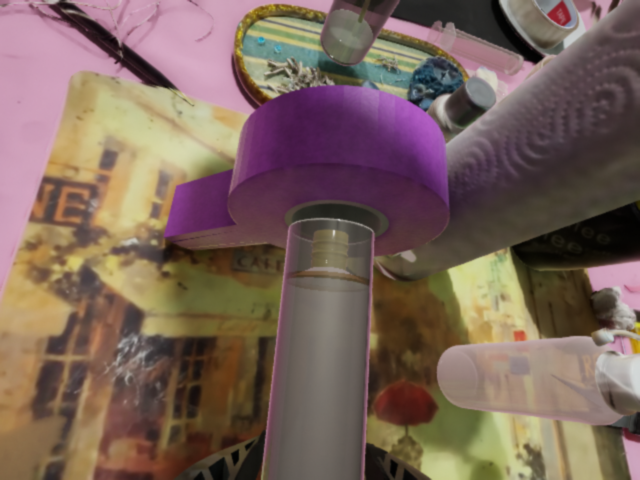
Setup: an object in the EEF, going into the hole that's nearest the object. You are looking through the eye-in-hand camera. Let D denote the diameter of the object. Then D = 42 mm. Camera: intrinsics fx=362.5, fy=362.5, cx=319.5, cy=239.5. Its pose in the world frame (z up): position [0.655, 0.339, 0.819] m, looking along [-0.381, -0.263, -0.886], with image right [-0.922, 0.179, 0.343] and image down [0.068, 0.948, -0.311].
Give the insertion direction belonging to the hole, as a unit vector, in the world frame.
[-0.27, -0.96, 0.00]
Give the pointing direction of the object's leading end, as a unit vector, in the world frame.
[-0.24, -0.97, 0.08]
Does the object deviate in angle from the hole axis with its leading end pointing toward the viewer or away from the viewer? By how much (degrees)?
5 degrees toward
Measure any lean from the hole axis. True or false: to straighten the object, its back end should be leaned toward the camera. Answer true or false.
true
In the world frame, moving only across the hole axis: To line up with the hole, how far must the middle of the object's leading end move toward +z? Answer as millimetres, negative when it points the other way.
5.5
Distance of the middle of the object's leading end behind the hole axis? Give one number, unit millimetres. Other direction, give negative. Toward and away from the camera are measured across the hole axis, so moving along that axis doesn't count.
5.1
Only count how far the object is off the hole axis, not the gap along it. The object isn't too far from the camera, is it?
Yes, it is.
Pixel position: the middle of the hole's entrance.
(336, 223)
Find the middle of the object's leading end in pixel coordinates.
(331, 232)
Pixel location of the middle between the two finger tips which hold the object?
(315, 439)
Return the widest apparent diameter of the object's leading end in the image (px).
86
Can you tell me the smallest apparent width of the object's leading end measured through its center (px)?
25
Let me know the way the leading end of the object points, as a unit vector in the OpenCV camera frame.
[0.08, -0.96, 0.27]
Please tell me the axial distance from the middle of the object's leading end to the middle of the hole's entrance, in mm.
2.7
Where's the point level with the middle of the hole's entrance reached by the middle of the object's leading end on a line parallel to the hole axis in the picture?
(331, 227)
